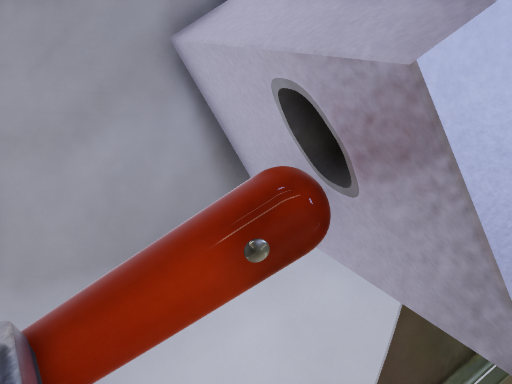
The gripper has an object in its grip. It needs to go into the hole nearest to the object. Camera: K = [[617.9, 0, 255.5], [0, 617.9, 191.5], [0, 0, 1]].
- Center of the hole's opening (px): (314, 139)
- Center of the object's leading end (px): (322, 188)
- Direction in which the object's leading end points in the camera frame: [0.85, -0.53, 0.01]
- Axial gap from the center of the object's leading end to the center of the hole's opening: 5 mm
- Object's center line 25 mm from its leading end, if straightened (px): (217, 267)
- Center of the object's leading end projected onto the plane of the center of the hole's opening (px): (343, 172)

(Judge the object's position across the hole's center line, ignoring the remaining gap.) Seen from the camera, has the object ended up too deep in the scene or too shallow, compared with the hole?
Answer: Too shallow

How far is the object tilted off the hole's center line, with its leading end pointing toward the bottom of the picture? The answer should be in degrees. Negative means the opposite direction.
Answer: 5

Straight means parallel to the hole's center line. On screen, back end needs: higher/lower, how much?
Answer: Lower, 5°

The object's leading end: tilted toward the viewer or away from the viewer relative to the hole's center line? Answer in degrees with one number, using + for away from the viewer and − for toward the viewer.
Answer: -11
